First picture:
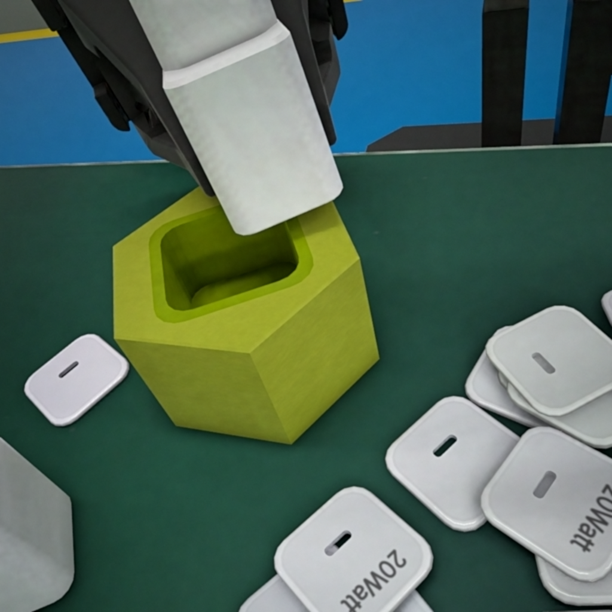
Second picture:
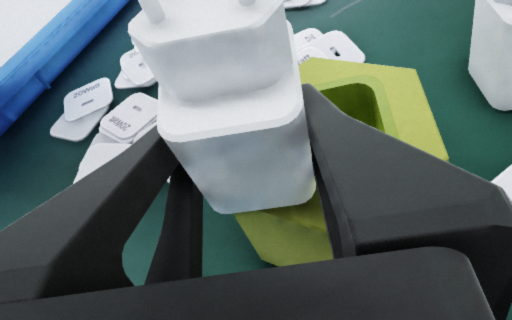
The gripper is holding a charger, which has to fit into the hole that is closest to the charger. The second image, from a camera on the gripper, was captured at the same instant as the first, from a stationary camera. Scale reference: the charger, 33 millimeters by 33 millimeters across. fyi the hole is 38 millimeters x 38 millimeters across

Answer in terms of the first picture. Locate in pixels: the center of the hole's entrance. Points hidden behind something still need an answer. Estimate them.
(226, 250)

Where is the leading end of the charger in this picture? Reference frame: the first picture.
(282, 194)

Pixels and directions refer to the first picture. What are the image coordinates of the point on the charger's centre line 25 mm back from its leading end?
(249, 116)

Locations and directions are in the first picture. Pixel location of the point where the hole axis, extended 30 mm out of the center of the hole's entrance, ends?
(189, 163)

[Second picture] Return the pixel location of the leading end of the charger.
(259, 161)

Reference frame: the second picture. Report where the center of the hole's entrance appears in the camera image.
(322, 130)

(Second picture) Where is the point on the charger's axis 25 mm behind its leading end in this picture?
(242, 117)

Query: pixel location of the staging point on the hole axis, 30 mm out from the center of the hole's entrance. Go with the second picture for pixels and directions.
(304, 59)

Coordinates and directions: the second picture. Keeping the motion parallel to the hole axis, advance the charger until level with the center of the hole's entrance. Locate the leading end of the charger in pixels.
(263, 169)

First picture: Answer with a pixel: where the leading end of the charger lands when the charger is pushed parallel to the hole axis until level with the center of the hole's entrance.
(285, 205)

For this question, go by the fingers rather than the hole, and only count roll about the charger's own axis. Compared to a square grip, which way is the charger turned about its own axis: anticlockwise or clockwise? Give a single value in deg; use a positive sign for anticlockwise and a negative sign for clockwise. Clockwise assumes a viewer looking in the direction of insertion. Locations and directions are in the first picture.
-1

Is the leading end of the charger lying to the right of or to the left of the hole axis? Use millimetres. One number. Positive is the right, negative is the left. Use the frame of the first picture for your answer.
21.0

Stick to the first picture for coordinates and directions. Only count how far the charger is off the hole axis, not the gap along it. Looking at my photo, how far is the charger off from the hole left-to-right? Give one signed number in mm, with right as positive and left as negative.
+21.0 mm

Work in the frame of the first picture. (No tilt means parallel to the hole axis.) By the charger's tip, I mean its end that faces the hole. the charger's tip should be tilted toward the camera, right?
no

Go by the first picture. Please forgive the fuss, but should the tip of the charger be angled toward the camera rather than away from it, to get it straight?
No

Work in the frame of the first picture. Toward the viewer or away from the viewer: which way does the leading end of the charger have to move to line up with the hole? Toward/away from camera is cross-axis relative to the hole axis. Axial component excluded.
Toward
